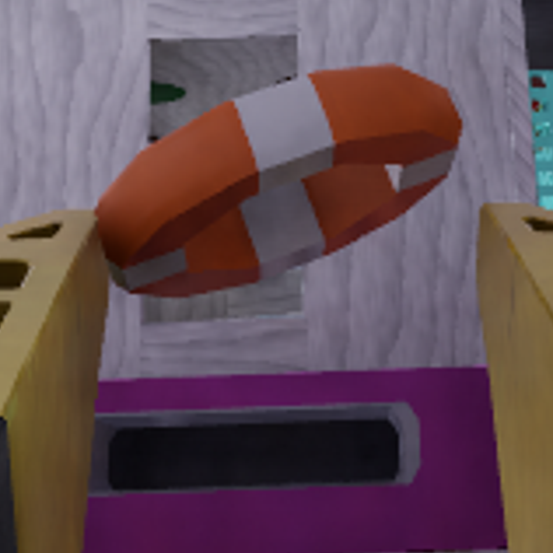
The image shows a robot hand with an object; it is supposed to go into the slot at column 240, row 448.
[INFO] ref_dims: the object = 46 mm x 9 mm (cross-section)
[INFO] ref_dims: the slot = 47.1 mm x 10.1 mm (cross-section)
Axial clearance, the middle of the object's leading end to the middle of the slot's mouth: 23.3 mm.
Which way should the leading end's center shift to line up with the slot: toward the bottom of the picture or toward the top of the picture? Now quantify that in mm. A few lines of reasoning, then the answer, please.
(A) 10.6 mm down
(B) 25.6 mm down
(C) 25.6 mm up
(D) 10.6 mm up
Leading end at (280, 241), slot at (240, 448)
Gap along the axis ≈ 23.3 mm
Pushed straight in, it lands at (288, 267)
Its miss has a component of 180.9 px toward the top of the picture
Scale that way ≈ 7.08 px/mm
Offset = 180.9 / 7.08 = 25.6 mm
Answer: B
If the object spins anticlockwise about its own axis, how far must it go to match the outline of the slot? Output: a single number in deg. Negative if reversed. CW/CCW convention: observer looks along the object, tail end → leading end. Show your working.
Across its leading end, its midline runs from (220, 263) to (339, 219)
Matched to the slot, that would run from (216, 242) to (344, 240)
So it's rolled about 19° anticlockwise
Answer: -19
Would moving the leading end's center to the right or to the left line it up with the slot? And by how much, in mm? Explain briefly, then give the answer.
Leading end at (280, 241), slot at (240, 448)
Gap along the axis ≈ 23.3 mm
Pushed straight in, it lands at (288, 267)
Its miss has a component of 43.7 px to the right
Scale that way ≈ 6.73 px/mm
Offset = 43.7 / 6.73 = 6.5 mm
Answer: 6.5 mm left
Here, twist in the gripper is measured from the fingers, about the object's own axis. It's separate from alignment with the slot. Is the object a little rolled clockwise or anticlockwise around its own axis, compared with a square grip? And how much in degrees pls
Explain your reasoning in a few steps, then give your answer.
Across its leading end, its midline runs from (220, 263) to (339, 219)
Square in the fingers, that would run from (216, 242) to (344, 240)
So it's rolled about 20° anticlockwise
Answer: 20° anticlockwise
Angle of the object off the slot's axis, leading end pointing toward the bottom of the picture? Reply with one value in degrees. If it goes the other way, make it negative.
7
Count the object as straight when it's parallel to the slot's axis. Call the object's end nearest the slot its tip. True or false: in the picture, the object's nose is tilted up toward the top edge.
False
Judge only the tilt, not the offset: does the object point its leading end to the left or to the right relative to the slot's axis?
Left
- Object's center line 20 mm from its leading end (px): (281, 193)
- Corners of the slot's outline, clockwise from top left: (79, 417), (401, 405), (404, 480), (76, 492)
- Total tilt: 8°
